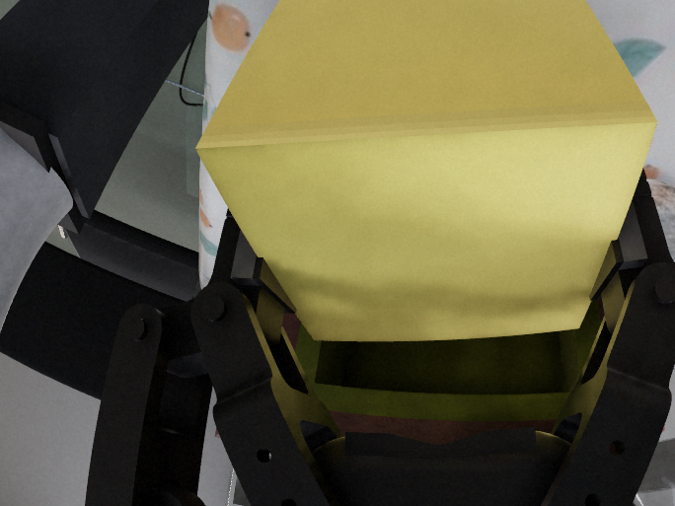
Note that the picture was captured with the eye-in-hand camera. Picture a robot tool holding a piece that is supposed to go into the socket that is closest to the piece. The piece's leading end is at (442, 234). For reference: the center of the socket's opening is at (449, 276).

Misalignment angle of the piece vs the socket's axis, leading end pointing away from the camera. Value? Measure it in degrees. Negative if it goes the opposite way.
-6
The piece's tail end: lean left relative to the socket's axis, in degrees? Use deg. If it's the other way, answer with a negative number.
-1
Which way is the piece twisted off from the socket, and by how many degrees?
Counterclockwise, 4°
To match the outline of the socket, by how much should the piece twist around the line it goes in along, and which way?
Clockwise, 4°.
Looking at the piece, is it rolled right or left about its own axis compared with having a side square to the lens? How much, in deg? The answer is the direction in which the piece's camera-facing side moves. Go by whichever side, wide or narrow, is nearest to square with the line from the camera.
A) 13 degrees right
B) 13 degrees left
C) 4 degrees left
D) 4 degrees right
C
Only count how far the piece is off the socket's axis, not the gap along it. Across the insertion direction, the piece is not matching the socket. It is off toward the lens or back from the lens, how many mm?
Back from the lens, 9 mm.
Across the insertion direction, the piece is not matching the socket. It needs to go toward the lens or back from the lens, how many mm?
Toward the lens, 9 mm.
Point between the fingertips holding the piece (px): (435, 151)
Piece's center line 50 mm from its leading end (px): (428, 102)
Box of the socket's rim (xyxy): [314, 179, 579, 391]
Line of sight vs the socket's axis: 24 degrees
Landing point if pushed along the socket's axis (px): (444, 250)
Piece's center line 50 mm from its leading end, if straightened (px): (426, 120)
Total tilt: 7 degrees
